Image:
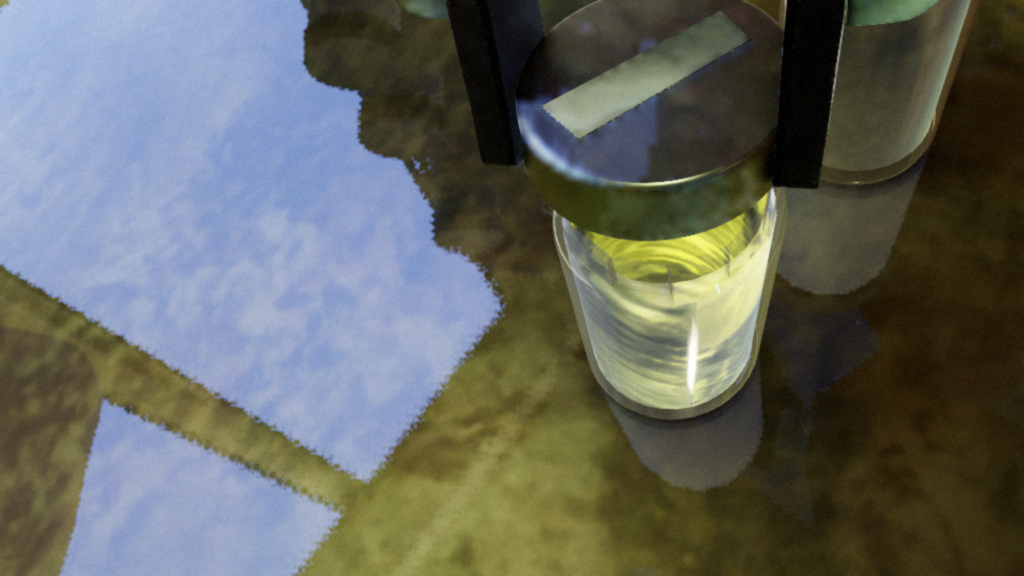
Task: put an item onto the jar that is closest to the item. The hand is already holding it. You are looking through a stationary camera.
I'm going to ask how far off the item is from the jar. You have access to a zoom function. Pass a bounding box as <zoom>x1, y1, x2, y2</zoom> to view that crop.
<zoom>420, 0, 860, 440</zoom>
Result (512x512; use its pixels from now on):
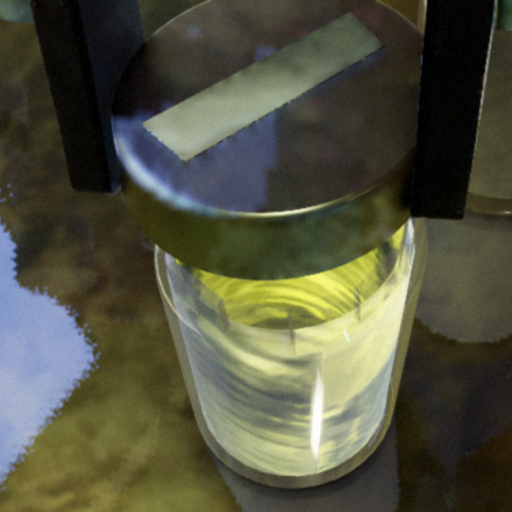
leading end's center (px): (272, 154)
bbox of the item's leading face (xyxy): [121, 46, 435, 281]
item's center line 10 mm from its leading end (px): (268, 105)
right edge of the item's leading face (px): (433, 132)
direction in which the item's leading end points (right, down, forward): [0.20, 0.53, 0.83]
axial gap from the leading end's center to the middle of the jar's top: 2.7 mm
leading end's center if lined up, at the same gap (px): (280, 186)
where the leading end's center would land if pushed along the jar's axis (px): (274, 165)
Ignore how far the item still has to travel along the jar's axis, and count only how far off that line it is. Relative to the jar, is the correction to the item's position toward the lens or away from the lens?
Toward the lens
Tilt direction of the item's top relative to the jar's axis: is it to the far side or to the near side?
far side
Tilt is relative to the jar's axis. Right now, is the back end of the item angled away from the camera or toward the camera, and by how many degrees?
Away from the camera, 6 degrees
